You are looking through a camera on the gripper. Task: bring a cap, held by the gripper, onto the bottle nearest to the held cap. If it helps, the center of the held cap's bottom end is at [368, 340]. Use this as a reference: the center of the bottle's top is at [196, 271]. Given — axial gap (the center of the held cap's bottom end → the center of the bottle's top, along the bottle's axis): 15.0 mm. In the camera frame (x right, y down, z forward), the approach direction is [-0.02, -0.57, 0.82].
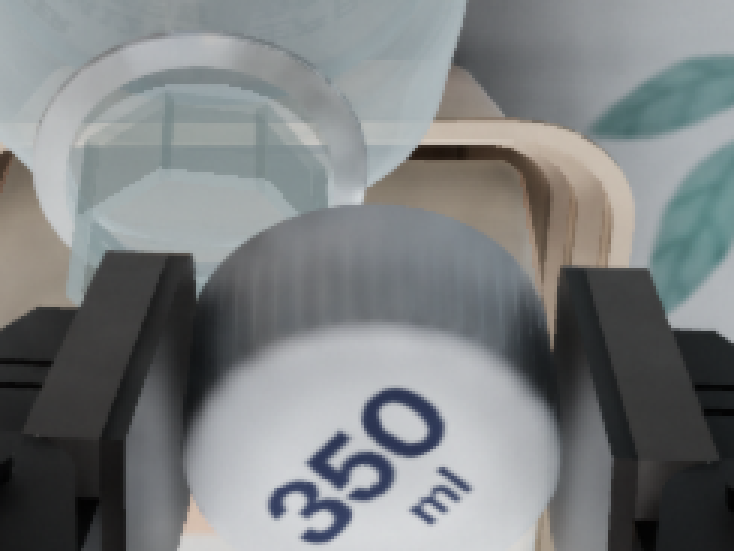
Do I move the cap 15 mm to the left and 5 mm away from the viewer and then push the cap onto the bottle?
Yes. It's already straight, so go ahead.
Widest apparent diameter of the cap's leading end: 358 px
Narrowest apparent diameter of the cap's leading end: 263 px
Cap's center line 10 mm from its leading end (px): [371, 428]
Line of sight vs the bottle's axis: 41°
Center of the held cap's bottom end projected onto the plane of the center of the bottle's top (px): [360, 223]
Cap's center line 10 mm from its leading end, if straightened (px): [374, 429]
